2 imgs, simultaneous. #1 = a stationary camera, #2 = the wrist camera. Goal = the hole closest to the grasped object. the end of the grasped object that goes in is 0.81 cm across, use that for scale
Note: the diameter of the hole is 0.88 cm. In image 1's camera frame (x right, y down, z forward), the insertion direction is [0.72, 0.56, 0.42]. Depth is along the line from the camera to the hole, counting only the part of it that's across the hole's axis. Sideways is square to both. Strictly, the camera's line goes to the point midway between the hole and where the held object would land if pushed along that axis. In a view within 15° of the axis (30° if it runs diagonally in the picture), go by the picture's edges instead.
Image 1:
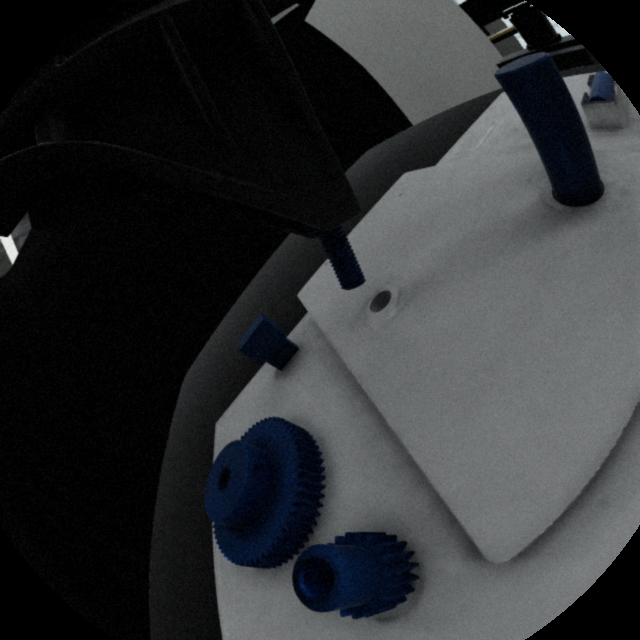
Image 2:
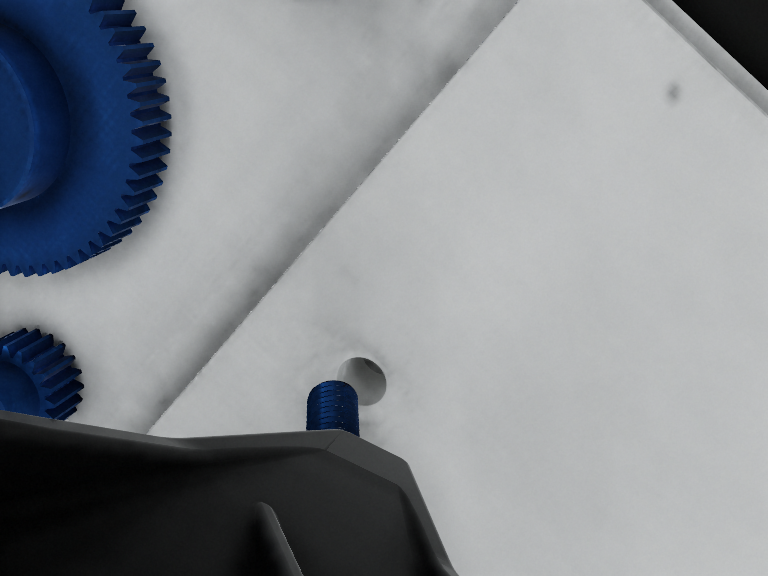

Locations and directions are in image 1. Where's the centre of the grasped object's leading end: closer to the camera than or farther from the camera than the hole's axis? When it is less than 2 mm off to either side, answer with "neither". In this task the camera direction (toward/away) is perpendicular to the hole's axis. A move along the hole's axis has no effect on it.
neither
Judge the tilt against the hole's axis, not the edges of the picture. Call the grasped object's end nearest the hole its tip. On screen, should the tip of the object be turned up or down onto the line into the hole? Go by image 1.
up
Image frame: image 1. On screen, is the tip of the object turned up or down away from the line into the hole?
down
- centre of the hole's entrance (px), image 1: (380, 301)
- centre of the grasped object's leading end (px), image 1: (353, 284)
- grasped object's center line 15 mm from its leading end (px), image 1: (334, 241)
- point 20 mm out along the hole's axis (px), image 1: (338, 261)
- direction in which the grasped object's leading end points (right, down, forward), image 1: [0.42, 0.83, 0.37]
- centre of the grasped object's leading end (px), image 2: (332, 399)
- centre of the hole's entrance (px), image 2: (361, 382)
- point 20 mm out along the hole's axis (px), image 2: (319, 434)
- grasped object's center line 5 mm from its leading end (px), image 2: (332, 418)
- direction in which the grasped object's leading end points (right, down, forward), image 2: [-0.05, -0.50, 0.86]
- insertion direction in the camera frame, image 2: [0.29, -0.30, 0.91]
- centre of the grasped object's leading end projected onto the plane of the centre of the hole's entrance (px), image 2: (354, 372)
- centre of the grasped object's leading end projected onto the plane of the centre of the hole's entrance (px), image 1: (375, 305)
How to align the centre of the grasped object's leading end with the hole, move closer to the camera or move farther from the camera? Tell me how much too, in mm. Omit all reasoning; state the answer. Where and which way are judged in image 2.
farther, 1 mm
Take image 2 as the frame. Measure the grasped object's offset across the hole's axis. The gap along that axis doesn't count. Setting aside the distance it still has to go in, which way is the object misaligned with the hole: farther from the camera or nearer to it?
Nearer
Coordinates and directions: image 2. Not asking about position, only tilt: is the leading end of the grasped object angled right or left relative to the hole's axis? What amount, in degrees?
left, 23 degrees
